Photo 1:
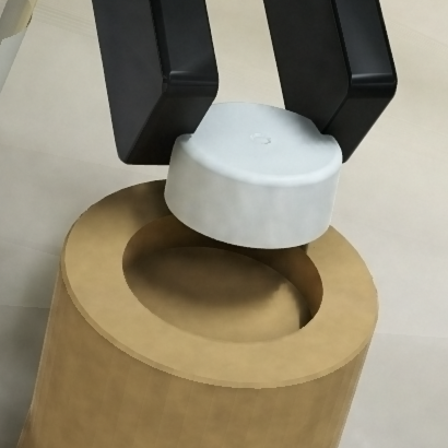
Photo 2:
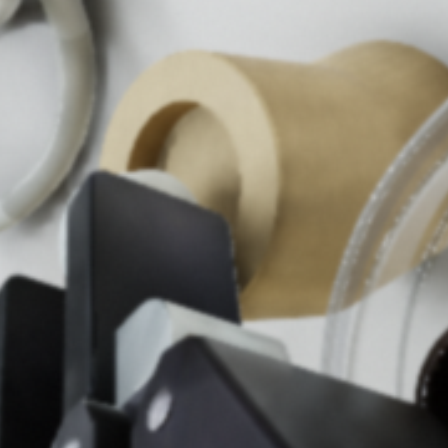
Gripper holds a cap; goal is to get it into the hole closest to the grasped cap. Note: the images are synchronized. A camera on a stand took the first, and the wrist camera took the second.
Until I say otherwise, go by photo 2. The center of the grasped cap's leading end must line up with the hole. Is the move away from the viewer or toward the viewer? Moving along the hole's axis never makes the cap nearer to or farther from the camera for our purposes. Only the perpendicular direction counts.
away
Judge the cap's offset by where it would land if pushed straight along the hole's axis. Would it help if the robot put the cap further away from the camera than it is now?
Yes
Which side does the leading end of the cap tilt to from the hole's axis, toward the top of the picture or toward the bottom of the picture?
up
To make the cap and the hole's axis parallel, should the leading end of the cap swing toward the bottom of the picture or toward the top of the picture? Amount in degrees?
7 degrees down
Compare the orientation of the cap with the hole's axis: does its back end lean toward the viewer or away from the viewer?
toward
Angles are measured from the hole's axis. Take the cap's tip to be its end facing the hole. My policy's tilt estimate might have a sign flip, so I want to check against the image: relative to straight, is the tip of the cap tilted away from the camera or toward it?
The tip is tilted away from the camera.
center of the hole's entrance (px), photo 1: (223, 275)
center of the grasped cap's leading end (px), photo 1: (248, 205)
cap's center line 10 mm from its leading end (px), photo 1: (260, 138)
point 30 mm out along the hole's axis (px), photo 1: (271, 85)
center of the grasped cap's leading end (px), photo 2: (156, 243)
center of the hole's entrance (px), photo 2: (179, 187)
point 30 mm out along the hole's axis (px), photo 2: (12, 182)
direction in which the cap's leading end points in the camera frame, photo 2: [0.75, -0.12, 0.65]
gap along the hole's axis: 5.4 mm
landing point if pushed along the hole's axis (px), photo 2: (183, 243)
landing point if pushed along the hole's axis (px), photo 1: (239, 237)
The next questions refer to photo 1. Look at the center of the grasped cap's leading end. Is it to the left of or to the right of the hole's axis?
right
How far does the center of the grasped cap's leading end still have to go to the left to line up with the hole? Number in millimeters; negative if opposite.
0.8
